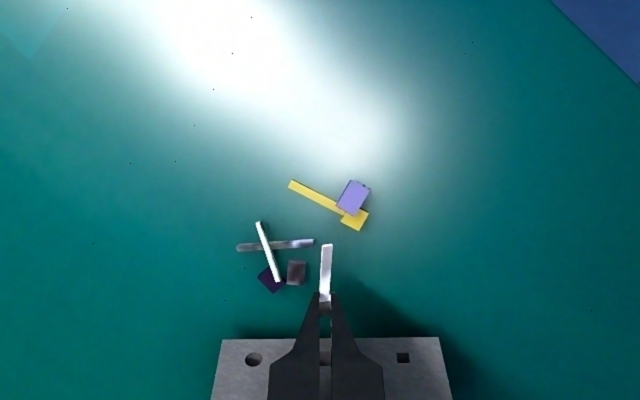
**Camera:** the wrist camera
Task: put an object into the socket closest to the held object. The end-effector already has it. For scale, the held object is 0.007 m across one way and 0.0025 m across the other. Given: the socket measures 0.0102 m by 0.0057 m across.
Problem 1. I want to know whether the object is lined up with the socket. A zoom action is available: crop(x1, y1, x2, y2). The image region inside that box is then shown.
crop(220, 220, 390, 390)
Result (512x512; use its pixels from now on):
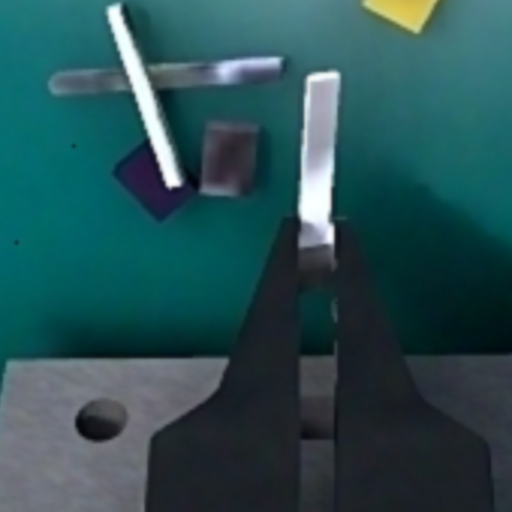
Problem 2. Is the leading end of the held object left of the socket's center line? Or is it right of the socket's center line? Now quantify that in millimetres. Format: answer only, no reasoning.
1 mm left
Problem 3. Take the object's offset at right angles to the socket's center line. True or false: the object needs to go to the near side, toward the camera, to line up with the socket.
True
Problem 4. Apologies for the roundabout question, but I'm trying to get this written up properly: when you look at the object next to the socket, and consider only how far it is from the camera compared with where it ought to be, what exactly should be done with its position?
Move it closer to the camera
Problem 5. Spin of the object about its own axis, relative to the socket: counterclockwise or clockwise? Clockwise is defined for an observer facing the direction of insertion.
Counterclockwise
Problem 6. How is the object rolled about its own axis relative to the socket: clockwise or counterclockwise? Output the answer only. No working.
Counterclockwise
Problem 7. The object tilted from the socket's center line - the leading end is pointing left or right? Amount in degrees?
4° left
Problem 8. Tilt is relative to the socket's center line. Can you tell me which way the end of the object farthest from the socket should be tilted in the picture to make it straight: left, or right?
Left
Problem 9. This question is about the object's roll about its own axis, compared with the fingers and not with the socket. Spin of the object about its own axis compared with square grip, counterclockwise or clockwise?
Counterclockwise
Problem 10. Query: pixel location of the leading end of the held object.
[311, 283]
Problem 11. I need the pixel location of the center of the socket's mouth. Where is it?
[326, 417]
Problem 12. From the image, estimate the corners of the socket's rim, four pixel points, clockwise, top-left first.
[278, 396], [372, 395], [374, 438], [277, 439]
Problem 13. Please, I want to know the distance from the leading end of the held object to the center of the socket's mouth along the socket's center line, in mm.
12
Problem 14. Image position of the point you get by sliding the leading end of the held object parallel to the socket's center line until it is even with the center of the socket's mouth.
[314, 358]
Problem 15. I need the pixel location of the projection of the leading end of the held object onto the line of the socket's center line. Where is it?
[324, 341]
